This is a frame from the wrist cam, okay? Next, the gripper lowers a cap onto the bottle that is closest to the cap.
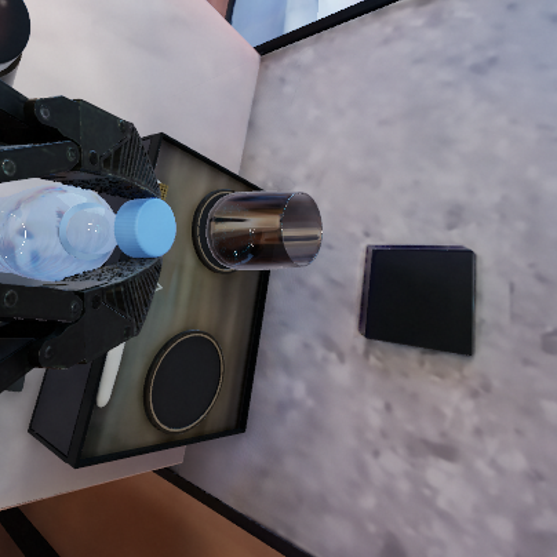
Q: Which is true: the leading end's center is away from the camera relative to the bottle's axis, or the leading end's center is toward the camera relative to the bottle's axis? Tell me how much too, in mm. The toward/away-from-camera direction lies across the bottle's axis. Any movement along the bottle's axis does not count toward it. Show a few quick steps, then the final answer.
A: Leading end at [136, 228], bottle at [99, 230]
Gap along the axis ≈ 21.6 mm
Pushed straight on, it lands at [115, 229]
Its miss has a component of 15.6 px away from the camera
Scale that way ≈ 1.78 px/mm
Offset = 15.6 / 1.78 = 8.8 mm
Answer: 8.8 mm away
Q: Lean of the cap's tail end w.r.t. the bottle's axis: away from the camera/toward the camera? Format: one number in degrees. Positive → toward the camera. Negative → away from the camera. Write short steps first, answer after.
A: If it were straight, the cap would be seen about 32° from end-on
It's seen about 46° from end-on
Its tail end leans 46 - 32 = 14° away from the camera, so its leading end points toward the camera
Answer: -14
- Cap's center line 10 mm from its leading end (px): [151, 227]
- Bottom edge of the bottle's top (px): [100, 254]
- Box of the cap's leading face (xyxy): [113, 199, 156, 257]
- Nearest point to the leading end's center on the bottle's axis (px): [120, 229]
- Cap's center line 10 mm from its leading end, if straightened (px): [147, 227]
